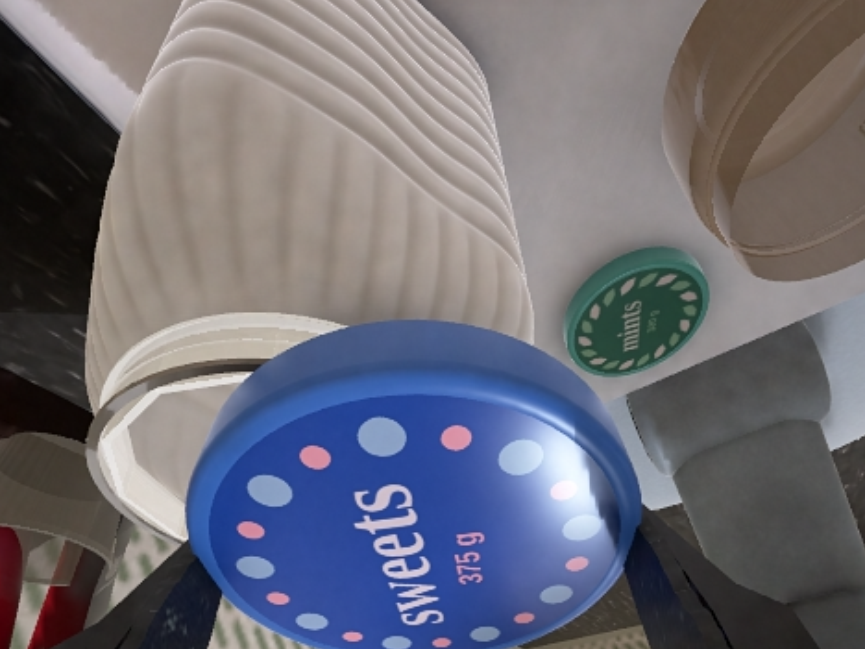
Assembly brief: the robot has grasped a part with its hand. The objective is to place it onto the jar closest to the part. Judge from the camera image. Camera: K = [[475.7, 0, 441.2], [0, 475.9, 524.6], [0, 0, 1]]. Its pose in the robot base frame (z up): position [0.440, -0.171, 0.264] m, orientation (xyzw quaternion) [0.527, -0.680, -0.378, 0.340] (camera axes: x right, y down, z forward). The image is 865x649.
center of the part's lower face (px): [418, 519]
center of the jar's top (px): [301, 502]
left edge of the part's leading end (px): [206, 503]
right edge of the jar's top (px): [476, 508]
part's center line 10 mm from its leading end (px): [419, 554]
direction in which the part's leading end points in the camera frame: [-0.04, -0.74, 0.67]
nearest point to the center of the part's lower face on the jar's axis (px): [298, 540]
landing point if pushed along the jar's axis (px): [417, 480]
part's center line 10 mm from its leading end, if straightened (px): [420, 560]
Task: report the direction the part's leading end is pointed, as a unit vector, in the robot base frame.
[-0.23, 0.03, -0.97]
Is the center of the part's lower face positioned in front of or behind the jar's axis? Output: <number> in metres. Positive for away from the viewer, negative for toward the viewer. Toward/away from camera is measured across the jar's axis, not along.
-0.0112
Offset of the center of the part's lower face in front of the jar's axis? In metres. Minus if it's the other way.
0.0112
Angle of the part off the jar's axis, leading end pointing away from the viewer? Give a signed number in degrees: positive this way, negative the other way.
13
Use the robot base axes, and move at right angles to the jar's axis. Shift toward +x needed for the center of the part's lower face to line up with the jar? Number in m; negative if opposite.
-0.0005
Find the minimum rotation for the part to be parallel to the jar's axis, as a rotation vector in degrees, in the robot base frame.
[-2, -13, 0]
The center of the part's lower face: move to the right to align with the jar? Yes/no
no
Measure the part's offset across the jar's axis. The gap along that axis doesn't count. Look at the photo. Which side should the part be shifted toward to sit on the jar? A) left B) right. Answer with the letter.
A
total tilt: 13°
